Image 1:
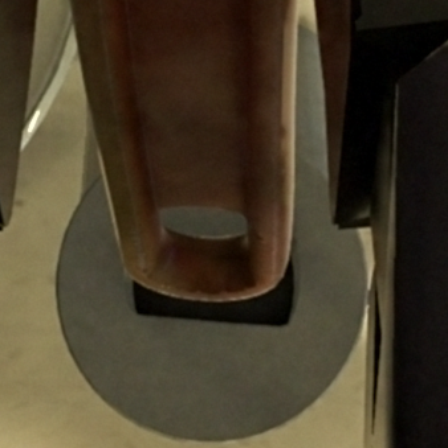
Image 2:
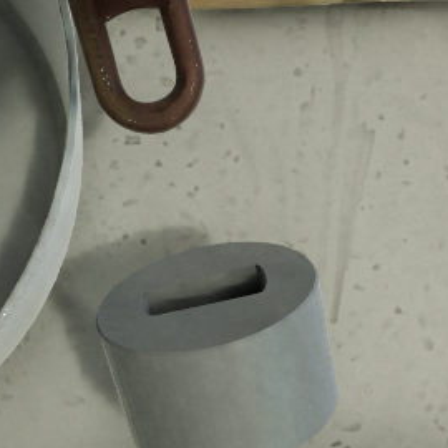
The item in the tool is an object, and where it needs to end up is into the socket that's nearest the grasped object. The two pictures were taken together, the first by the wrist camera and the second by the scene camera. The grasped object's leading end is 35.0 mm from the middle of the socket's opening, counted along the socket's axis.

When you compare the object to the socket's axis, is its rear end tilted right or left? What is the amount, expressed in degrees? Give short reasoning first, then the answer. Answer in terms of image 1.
Leading end at (207, 277)
50 mm back along its center line: (195, 92)
If it were straight, that would be at (201, 234)
The difference has a component of 6.8 px left
At about 10.2 px/mm, that's 6.8 / 10.2 = 0.7 mm
Its rear end leans asin(0.7 / 50) = 1° that way, so its leading end points right
=> Left, 1°
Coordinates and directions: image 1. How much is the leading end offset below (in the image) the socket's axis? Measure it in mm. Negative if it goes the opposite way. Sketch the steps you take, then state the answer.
Leading end at (207, 277), socket at (212, 281)
Gap along the axis ≈ 35.0 mm
Pushed straight in, it lands at (210, 297)
Its miss has a component of 15.9 px down in the image
Scale that way ≈ 6.92 px/mm
Offset = 15.9 / 6.92 = 2.3 mm
=> 2.3
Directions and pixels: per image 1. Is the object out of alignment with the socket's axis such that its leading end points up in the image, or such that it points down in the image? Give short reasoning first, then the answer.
Leading end at (207, 277)
50 mm back along its center line: (195, 92)
If it were straight, that would be at (201, 234)
The difference has a component of 145.1 px up in the image
At about 10.16 px/mm, that's 145.1 / 10.16 = 14.3 mm
Its rear end leans asin(14.3 / 50) = 17° that way, so its leading end points down in the image
=> Down
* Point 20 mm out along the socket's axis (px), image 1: (210, 269)
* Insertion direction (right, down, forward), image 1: [0.00, 0.29, 0.96]
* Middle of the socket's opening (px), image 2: (204, 291)
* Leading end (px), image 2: (164, 132)
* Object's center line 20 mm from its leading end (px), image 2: (135, 23)
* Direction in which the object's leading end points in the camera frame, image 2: [0.26, 0.95, 0.16]
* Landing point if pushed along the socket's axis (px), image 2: (204, 296)
